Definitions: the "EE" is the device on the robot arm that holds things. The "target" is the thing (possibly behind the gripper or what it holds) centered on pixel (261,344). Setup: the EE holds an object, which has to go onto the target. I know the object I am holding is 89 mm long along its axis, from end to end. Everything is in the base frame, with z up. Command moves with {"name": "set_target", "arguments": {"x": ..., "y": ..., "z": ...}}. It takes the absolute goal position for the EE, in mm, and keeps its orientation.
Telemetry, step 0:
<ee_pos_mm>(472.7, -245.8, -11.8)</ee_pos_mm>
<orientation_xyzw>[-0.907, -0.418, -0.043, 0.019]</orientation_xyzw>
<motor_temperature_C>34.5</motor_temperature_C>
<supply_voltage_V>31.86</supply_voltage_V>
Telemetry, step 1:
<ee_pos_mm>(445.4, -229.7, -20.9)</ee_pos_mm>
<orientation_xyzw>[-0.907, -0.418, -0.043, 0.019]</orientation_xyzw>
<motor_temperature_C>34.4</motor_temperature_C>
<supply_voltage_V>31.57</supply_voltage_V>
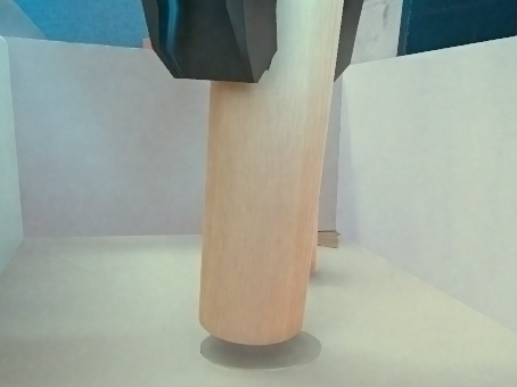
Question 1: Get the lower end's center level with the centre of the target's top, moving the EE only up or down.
{"name": "set_target", "arguments": {"x": 445.4, "y": -229.7, "z": -27.6}}
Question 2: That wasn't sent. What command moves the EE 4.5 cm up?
{"name": "set_target", "arguments": {"x": 445.4, "y": -229.7, "z": 24.1}}
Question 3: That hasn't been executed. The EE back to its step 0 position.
{"name": "set_target", "arguments": {"x": 472.7, "y": -245.8, "z": -11.8}}
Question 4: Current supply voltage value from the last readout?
31.57 V
